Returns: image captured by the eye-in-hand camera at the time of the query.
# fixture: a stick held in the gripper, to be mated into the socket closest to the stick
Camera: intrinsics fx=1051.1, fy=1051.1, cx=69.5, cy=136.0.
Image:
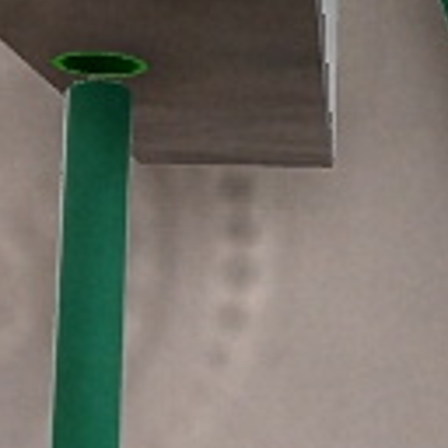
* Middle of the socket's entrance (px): (100, 64)
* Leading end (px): (99, 87)
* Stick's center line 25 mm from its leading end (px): (85, 426)
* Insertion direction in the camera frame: [0.06, -0.98, 0.18]
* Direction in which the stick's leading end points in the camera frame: [0.04, -0.97, 0.23]
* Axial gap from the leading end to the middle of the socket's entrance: 1.9 mm
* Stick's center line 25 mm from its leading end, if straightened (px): (78, 424)
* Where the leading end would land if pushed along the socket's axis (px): (100, 63)
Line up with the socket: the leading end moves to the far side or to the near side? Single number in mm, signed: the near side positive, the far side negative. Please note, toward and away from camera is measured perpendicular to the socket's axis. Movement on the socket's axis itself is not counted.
-0.4
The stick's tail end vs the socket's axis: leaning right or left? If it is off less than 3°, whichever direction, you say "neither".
neither
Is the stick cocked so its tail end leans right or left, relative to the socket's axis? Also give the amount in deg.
Right, 1°
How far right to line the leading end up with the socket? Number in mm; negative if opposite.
0.0
